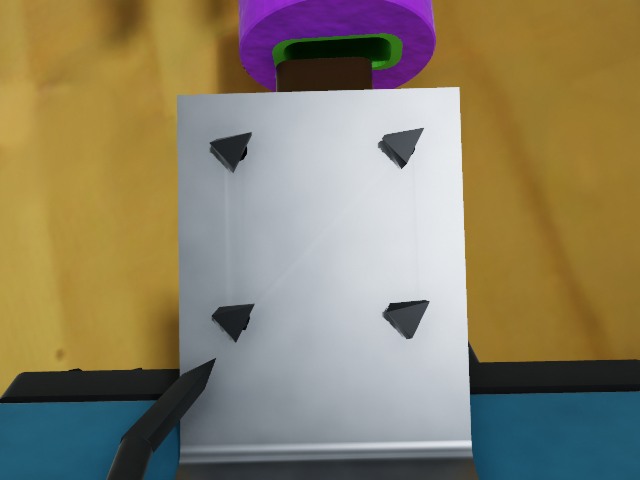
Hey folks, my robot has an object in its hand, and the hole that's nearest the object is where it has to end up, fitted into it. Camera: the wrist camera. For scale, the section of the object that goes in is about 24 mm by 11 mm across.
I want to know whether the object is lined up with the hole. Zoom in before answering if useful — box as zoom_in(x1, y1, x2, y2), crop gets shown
zoom_in(180, 0, 410, 230)
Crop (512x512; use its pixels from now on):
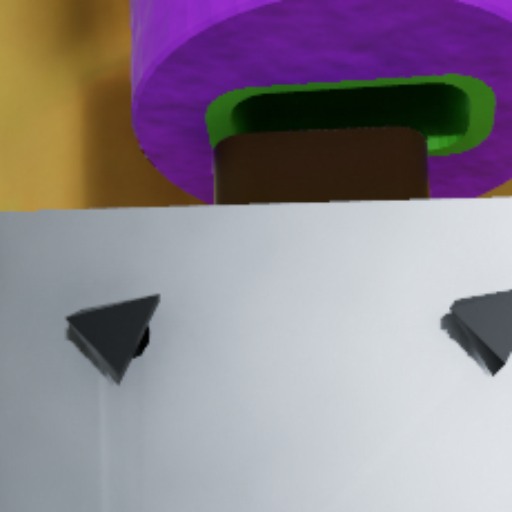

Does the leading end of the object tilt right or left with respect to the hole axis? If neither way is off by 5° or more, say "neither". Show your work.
Leading end at (320, 155)
10 mm back along its center line: (323, 234)
If it were straight, that would be at (324, 234)
The difference has a component of 1.7 px left
At about 9.02 px/mm, that's 1.7 / 9.02 = 0.2 mm
Its rear end leans asin(0.2 / 10) = 1° that way, so its leading end points right
So: neither

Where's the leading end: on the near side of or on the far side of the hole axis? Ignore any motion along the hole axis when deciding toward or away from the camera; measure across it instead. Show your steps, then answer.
Leading end at (320, 155), hole at (350, 122)
Gap along the axis ≈ 3.2 mm
Pushed straight in, it lands at (319, 130)
Its miss has a component of 5.5 px to the far side
Scale that way ≈ 4.78 px/mm
Offset = 5.5 / 4.78 = 1.2 mm
So: far side

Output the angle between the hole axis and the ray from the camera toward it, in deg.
58°

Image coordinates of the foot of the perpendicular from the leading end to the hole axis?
(352, 147)
